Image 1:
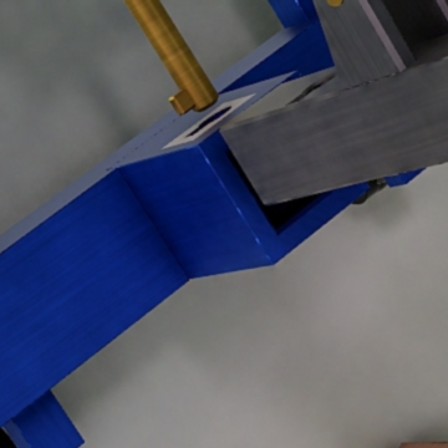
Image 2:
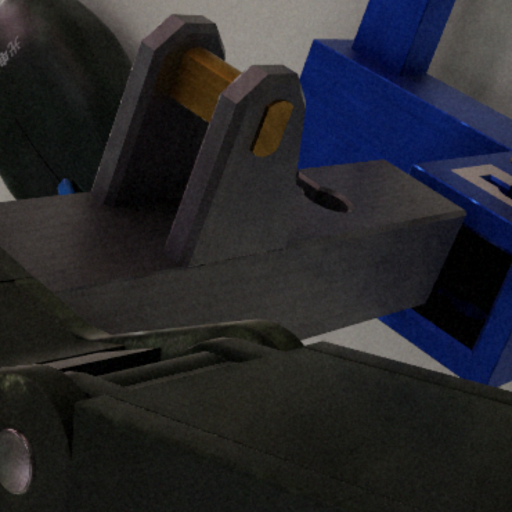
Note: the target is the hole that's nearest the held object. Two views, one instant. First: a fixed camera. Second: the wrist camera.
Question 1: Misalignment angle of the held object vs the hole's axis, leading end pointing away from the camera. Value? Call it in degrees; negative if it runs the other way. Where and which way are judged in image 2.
1

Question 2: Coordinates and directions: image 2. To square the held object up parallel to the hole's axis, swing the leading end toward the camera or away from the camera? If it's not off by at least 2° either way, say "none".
none

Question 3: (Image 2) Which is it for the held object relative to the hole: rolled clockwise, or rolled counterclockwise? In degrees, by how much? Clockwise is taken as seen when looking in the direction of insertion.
1° clockwise

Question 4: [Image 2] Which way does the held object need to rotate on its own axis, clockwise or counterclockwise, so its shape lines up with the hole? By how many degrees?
1° counterclockwise
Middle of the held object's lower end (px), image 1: [272, 145]
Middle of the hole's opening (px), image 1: [286, 167]
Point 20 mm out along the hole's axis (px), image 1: [331, 156]
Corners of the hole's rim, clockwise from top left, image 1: [227, 152], [294, 102], [343, 181], [277, 232]
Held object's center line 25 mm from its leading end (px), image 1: [331, 127]
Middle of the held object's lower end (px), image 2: [404, 230]
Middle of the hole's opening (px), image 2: [446, 277]
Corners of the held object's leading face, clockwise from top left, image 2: [383, 156], [469, 211], [426, 306], [344, 249]
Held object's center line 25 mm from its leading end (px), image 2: [324, 247]
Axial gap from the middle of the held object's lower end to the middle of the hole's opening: 11 mm
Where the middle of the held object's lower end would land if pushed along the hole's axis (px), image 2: [437, 224]
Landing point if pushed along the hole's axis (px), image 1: [248, 151]
